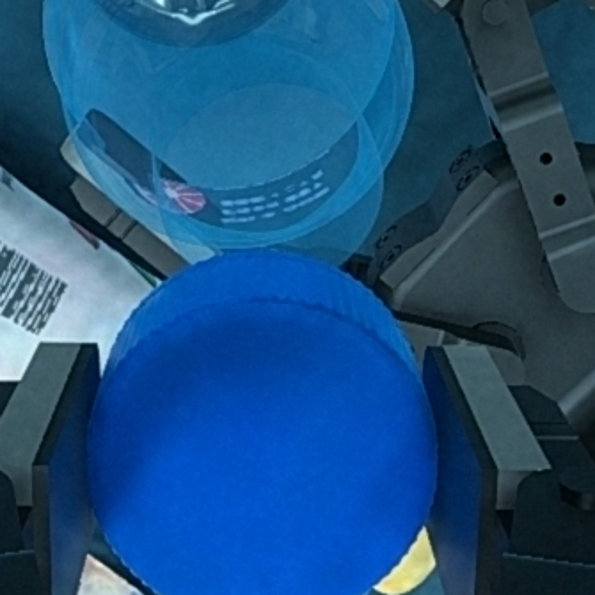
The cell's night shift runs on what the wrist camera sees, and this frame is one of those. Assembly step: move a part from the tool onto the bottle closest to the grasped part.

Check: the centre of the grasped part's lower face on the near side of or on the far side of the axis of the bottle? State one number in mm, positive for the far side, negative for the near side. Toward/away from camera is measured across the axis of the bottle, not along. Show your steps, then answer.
Leading end at [261, 402], bottle at [271, 191]
Gap along the axis ≈ 33.7 mm
Pushed straight on, it lands at [234, 275]
Its miss has a component of 72.0 px to the far side
Scale that way ≈ 5.93 px/mm
Offset = 72.0 / 5.93 = 12.1 mm
So: 12.1
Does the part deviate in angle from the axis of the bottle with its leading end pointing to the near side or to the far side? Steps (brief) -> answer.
If it were straight, the part would be seen about 35° from end-on
It's seen about 22° from end-on
Its tail end leans 35 - 22 = 13° to the near side, so its leading end points to the far side
So: far side
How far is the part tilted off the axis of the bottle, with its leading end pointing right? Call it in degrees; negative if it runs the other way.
4
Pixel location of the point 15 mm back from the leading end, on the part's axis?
[261, 451]
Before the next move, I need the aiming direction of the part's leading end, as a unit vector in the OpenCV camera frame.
[0.00, -0.22, 0.98]
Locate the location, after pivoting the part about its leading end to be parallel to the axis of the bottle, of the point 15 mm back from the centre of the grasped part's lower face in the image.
[276, 475]
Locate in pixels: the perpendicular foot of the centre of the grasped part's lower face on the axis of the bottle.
[306, 306]
